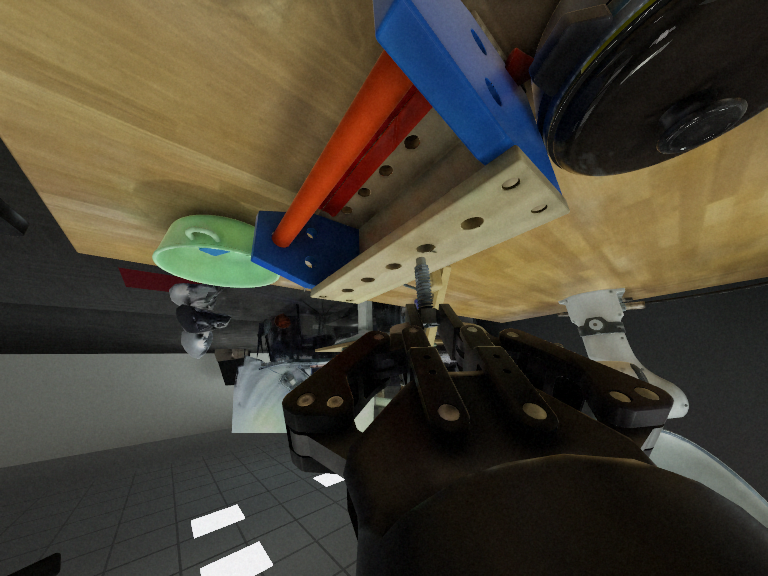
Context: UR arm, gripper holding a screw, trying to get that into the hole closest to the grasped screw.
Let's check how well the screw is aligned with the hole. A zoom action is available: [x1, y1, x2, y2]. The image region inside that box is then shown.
[370, 220, 470, 320]
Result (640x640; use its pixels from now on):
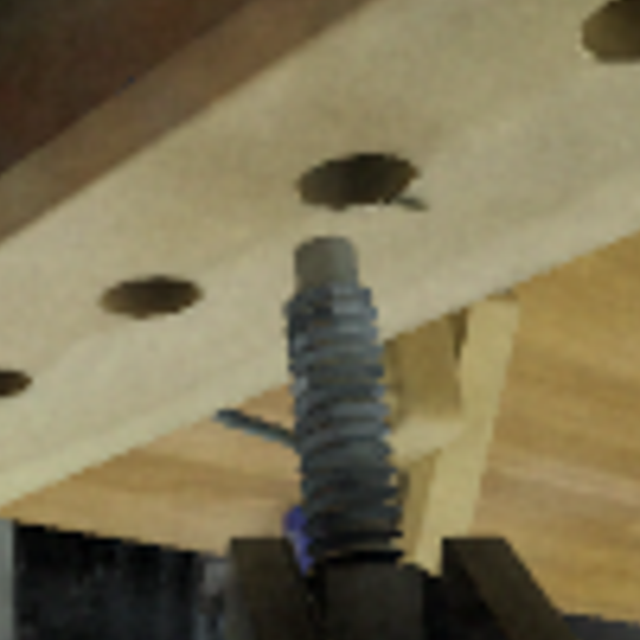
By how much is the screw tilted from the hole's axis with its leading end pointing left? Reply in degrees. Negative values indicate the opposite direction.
-1
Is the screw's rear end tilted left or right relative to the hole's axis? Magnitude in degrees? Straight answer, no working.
left, 1°
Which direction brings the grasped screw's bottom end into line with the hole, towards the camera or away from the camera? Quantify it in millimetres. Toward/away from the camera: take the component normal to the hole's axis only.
away, 2.3 mm
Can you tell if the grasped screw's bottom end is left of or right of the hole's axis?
left
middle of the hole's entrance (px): (356, 183)
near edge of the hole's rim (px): (353, 155)
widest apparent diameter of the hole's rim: 121 px
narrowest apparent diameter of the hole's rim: 54 px
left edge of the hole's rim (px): (296, 192)
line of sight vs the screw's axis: 65°
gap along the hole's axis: 8.9 mm
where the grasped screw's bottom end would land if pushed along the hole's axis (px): (316, 180)
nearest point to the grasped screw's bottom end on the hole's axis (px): (364, 249)
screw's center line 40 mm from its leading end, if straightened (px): (361, 576)
